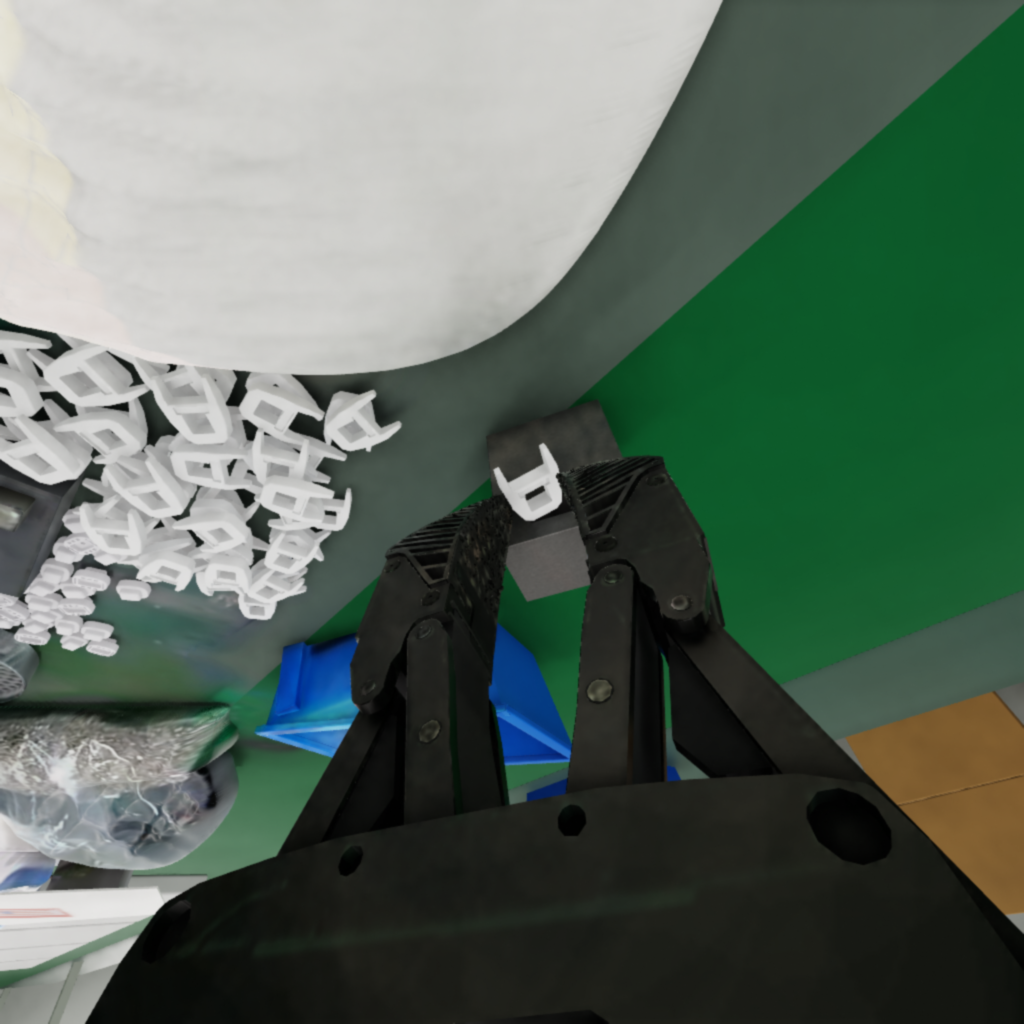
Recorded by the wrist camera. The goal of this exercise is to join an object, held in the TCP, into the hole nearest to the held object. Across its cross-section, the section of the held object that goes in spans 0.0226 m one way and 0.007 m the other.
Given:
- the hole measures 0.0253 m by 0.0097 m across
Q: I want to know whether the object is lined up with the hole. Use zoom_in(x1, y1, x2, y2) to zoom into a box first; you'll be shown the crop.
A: zoom_in(470, 400, 620, 550)
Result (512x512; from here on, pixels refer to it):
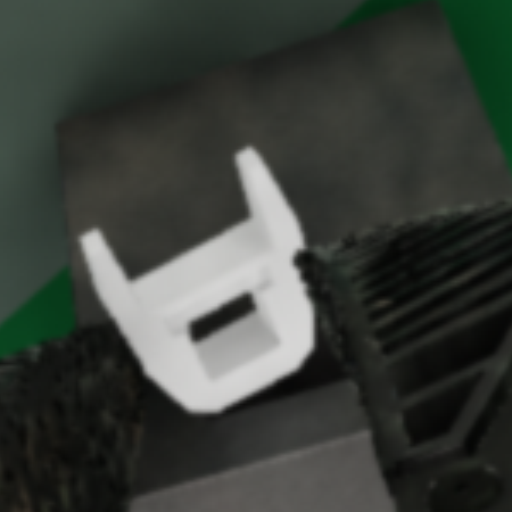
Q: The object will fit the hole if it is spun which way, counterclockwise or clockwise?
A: clockwise
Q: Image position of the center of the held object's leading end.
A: (246,374)
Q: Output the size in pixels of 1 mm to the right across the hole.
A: 8.3
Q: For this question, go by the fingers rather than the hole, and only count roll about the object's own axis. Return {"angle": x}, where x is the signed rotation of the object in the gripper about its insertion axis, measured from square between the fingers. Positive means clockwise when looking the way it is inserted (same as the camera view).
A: {"angle": -15}
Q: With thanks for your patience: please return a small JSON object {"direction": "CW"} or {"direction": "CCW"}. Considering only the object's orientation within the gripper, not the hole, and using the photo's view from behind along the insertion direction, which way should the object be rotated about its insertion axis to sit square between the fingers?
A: {"direction": "CW"}
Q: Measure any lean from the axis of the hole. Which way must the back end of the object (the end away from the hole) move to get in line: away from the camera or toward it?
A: Away from the camera
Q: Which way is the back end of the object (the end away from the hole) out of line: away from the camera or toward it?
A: Toward it
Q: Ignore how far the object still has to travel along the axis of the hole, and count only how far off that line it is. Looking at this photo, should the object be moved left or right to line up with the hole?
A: It should be moved right.
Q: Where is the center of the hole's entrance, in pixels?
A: (289,365)
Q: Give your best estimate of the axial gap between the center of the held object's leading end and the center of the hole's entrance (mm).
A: 1.5 mm
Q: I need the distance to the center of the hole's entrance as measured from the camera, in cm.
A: 18.8 cm
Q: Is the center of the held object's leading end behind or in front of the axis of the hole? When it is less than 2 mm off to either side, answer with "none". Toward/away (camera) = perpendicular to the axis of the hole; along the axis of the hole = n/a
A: none
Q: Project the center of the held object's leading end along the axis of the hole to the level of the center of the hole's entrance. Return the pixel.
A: (250,382)
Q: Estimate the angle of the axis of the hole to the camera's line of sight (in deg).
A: 44°
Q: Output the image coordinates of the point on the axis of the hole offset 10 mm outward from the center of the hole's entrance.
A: (268,310)
